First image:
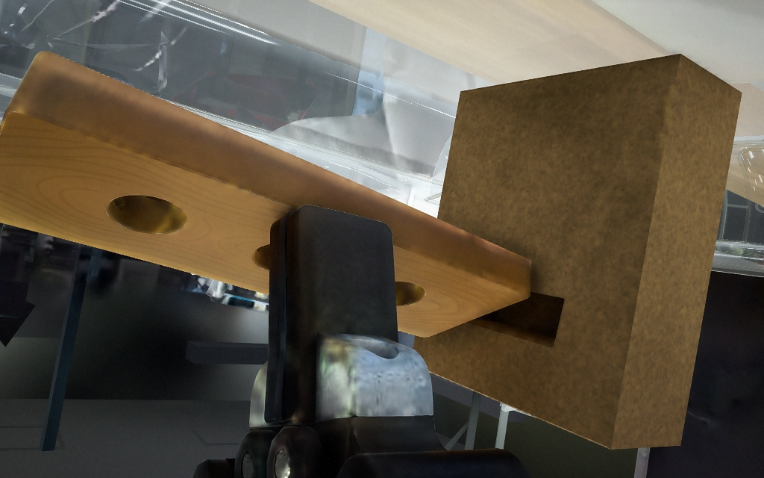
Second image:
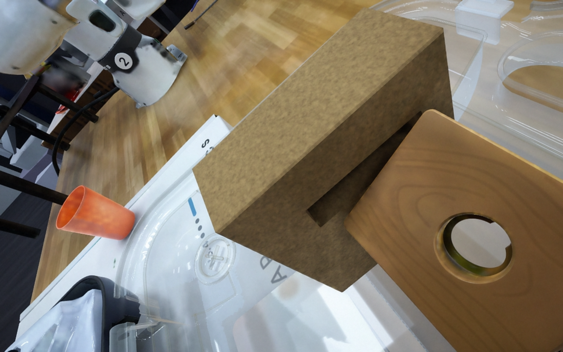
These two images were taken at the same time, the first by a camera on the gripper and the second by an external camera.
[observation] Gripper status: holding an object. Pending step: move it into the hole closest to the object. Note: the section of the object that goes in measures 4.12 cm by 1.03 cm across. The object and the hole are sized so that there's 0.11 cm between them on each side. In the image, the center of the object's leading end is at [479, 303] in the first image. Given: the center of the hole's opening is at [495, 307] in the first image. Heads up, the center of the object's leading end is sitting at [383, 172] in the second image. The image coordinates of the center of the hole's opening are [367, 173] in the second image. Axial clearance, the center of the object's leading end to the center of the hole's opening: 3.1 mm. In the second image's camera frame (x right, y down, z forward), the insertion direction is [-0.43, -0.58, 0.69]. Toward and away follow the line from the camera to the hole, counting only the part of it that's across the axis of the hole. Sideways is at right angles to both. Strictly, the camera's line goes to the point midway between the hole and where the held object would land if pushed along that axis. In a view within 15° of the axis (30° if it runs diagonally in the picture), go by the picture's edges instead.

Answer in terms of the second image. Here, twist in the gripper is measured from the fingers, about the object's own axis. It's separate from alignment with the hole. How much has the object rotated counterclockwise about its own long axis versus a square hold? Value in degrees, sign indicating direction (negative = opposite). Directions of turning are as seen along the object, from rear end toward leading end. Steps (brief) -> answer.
Across its leading end, its midline runs from [346, 222] to [428, 110]
Square in the fingers, that would run from [343, 222] to [430, 111]
So it's rolled about 5° counterclockwise
=> 5
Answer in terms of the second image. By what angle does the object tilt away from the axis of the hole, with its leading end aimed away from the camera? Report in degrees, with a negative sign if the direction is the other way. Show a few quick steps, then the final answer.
If it were straight, the object would be seen about 59° from end-on
It's seen about 68° from end-on
Its rear end leans 68 - 59 = 9° away from the camera, so its leading end points towards the camera
=> -9
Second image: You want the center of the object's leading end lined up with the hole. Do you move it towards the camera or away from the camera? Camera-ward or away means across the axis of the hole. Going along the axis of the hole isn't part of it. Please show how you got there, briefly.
The second image: leading end at [383, 172], hole at [367, 173]
The first image: leading end at [479, 303], hole at [495, 307]
Let g be the gap along the axis, d the offset away from the second image's camera, and s the offset downward in the second image
s ≈ -3.2 mm
In the second image it looks 3.0 mm out along the axis: 0.84 g + 0.54 d + 0.01 s = 3.0
In the first image it looks -0.5 mm across the axis (down is positive): -1.0 d - 0.1 s = -0.5
Solving: g = 3.1 mm, d = 0.8 mm
=> Towards
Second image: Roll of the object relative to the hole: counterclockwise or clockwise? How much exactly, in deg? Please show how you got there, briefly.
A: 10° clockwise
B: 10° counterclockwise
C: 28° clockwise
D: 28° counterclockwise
Across its leading end, its midline runs from [346, 222] to [428, 110]
Matched to the hole, that would run from [332, 219] to [435, 123]
So it's rolled about 28° counterclockwise
=> D
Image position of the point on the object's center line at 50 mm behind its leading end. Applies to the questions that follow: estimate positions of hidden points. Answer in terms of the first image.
[322, 248]
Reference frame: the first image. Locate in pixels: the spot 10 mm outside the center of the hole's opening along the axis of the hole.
[468, 303]
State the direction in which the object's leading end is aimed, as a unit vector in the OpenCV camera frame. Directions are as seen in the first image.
[0.80, 0.31, 0.52]
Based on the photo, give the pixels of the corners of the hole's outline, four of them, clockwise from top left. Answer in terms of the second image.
[302, 213], [420, 110], [427, 135], [320, 227]
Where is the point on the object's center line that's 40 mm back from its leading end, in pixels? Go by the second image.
[528, 289]
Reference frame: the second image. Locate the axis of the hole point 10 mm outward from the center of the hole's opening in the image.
[390, 194]
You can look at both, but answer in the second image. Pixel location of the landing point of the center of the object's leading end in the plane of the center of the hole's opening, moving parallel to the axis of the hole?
[375, 166]
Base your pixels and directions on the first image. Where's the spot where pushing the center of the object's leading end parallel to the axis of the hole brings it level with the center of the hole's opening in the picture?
[487, 304]
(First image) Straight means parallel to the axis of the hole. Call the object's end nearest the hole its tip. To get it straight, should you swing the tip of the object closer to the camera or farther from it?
farther
